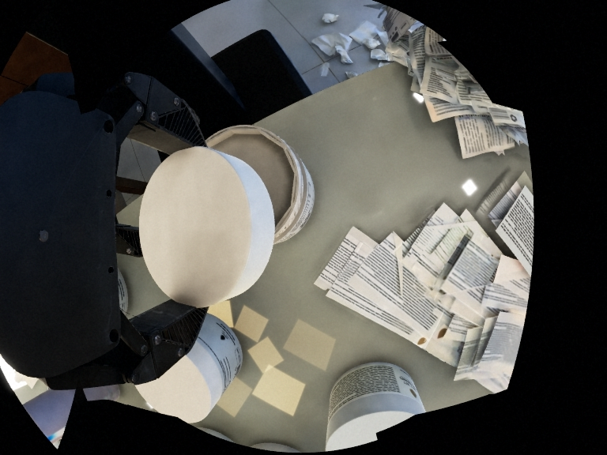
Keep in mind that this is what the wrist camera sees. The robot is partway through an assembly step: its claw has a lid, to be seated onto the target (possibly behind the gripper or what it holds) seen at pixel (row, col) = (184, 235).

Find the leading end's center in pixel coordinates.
[210, 226]

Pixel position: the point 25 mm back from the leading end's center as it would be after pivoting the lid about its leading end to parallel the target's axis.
[191, 227]

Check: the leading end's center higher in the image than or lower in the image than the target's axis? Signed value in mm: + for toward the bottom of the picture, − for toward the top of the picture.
32.3

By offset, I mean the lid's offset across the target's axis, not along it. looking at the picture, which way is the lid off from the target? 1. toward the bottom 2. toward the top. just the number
1

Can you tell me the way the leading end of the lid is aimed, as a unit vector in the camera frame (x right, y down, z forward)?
[0.35, -0.01, 0.94]

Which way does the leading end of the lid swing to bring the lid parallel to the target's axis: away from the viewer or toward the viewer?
Away

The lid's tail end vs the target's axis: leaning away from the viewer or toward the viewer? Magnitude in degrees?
Away, 13°

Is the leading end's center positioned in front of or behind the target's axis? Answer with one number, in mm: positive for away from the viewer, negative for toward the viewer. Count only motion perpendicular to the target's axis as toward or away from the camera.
6.9

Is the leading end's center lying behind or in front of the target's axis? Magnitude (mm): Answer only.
Behind, 6.9 mm

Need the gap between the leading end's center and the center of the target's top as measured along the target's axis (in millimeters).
17.5 mm

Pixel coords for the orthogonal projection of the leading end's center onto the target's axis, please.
[226, 181]

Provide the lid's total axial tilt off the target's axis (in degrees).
13°
